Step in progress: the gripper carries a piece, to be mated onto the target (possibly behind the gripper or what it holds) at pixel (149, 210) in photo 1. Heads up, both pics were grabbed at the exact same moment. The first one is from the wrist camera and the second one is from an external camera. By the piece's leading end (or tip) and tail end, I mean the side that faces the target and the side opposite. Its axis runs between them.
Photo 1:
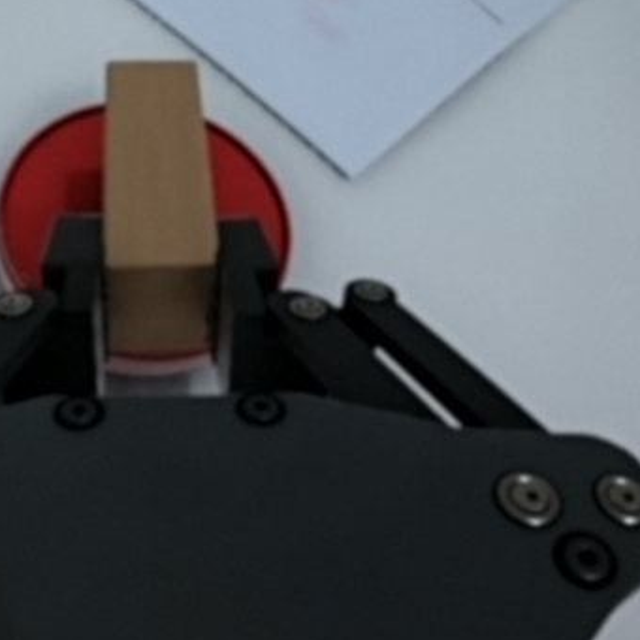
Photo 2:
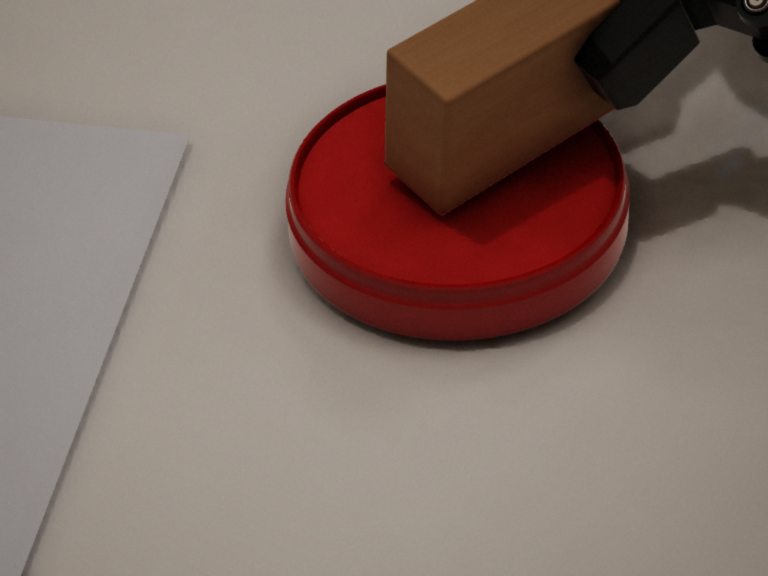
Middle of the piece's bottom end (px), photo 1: [151, 248]
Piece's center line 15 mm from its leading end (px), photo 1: [153, 202]
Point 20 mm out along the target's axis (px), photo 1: [166, 149]
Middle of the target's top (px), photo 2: [456, 174]
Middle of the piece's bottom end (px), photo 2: [502, 136]
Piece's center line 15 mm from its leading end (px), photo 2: [507, 79]
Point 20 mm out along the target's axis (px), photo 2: [453, 89]
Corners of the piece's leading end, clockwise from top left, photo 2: [382, 165], [558, 60], [618, 108], [441, 218]
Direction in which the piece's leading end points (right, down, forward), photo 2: [-0.01, 0.63, 0.78]
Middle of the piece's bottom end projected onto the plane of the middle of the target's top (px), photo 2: [502, 149]
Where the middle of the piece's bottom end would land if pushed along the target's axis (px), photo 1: [149, 256]
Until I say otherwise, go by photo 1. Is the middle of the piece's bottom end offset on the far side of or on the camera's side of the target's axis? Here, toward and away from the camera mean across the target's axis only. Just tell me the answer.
Camera's side
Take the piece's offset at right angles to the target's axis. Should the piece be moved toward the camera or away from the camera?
away from the camera
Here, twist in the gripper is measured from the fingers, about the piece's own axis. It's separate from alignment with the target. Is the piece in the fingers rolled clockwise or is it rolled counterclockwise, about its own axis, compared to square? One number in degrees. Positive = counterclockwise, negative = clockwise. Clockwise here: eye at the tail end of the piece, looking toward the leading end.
1
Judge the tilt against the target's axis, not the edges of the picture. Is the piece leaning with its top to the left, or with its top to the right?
Top to the left
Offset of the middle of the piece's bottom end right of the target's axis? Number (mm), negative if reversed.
2.8
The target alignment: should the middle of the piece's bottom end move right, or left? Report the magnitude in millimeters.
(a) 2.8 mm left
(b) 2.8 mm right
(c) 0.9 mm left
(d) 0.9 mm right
a
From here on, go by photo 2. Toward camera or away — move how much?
7.2 mm toward the camera.
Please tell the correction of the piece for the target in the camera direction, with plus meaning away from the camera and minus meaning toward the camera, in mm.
-7.2 mm
